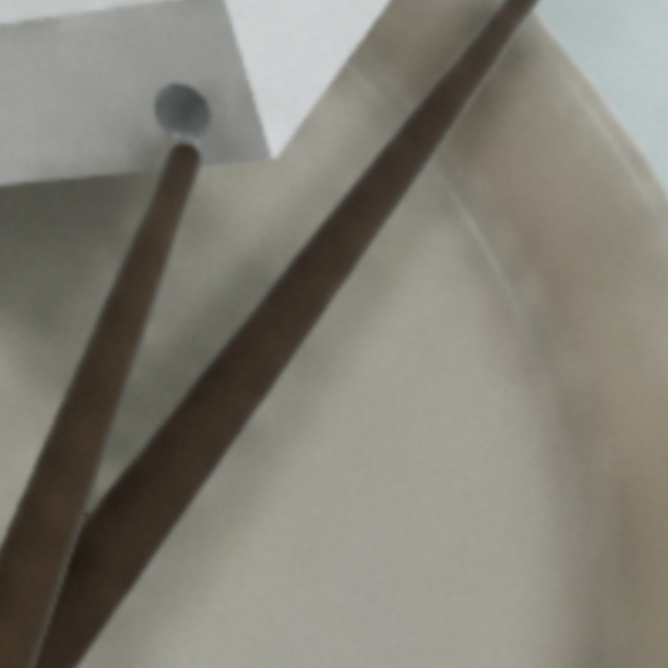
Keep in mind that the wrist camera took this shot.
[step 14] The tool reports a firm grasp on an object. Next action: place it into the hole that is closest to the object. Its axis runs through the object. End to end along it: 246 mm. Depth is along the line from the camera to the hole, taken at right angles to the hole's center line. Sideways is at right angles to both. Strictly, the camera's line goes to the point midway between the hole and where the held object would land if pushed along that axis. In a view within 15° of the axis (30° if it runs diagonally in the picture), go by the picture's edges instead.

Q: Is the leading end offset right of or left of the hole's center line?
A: right
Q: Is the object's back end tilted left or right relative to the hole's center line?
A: right
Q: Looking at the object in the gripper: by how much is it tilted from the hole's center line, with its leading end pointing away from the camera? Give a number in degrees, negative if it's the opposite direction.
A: 7
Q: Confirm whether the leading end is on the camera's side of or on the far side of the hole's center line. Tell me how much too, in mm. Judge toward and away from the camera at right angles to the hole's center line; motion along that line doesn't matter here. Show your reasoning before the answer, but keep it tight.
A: Leading end at (187, 152), hole at (181, 111)
Gap along the axis ≈ 1.6 mm
Pushed straight in, it lands at (193, 145)
Its miss has a component of 17.3 px away from the camera
Scale that way ≈ 7.29 px/mm
Offset = 17.3 / 7.29 = 2.4 mm
Answer: far side, 2.4 mm
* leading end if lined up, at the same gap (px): (176, 118)
